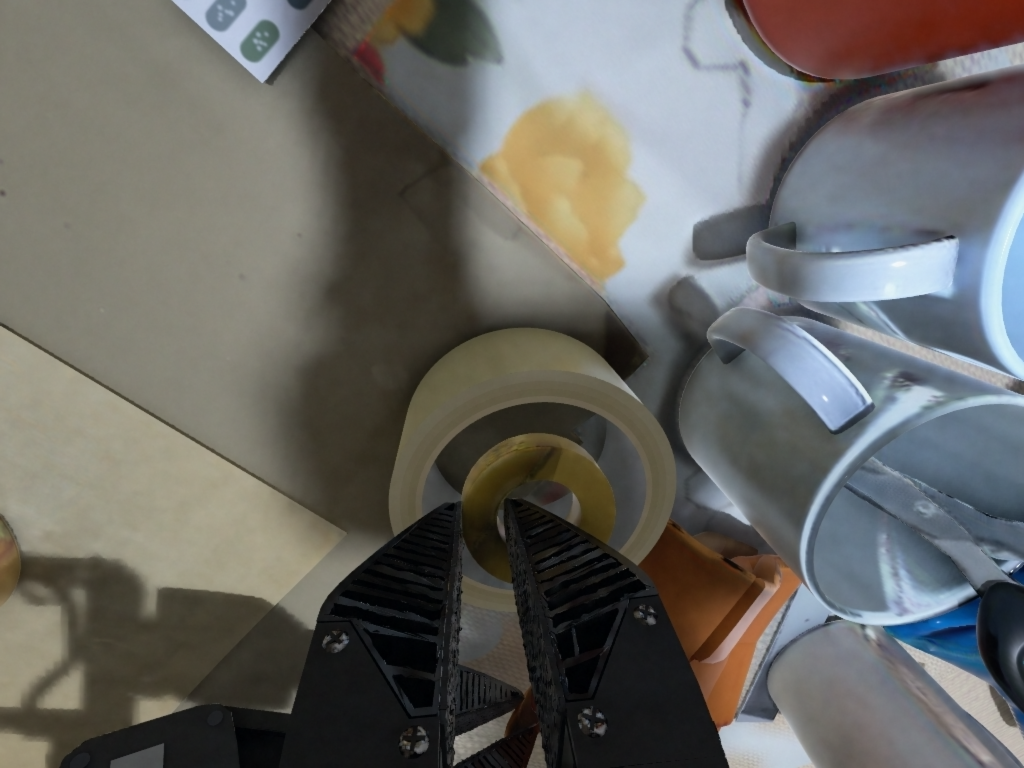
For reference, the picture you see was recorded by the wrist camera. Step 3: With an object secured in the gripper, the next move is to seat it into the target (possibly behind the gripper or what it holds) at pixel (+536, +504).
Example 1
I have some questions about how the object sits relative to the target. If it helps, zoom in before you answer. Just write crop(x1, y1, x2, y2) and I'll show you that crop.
crop(310, 200, 790, 680)
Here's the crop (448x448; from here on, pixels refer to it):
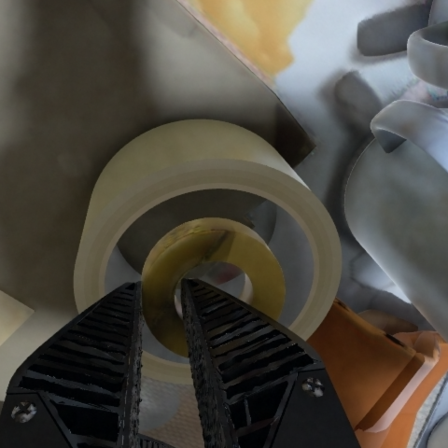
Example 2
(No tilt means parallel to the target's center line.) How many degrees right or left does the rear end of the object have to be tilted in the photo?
2° left.
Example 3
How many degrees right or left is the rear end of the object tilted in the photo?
2° right.
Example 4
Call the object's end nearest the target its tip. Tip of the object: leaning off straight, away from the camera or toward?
Away
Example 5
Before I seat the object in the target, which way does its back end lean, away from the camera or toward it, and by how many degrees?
Toward the camera, by 7 degrees.
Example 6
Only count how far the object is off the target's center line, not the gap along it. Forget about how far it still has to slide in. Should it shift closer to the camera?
No
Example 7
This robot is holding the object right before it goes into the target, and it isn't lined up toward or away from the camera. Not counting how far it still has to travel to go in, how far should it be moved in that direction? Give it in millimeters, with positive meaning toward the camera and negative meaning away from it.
-4.9 mm
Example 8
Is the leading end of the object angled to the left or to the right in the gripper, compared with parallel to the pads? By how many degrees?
Can't tell exactly from this view: probably between 7 deg left and 26 deg right. I'd look again from closer, or from another side.
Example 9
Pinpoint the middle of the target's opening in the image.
(211, 284)
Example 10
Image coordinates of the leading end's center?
(209, 280)
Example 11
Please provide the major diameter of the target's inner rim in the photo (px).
212
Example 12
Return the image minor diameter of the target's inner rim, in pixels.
173
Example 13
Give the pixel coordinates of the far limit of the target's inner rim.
(230, 361)
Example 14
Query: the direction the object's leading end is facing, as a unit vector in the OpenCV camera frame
[-0.11, -0.25, 0.96]
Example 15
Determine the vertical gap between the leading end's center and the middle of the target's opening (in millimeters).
3.8
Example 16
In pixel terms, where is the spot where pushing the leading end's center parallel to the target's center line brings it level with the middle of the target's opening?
(207, 273)
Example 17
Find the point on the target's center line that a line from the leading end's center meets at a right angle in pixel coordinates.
(213, 291)
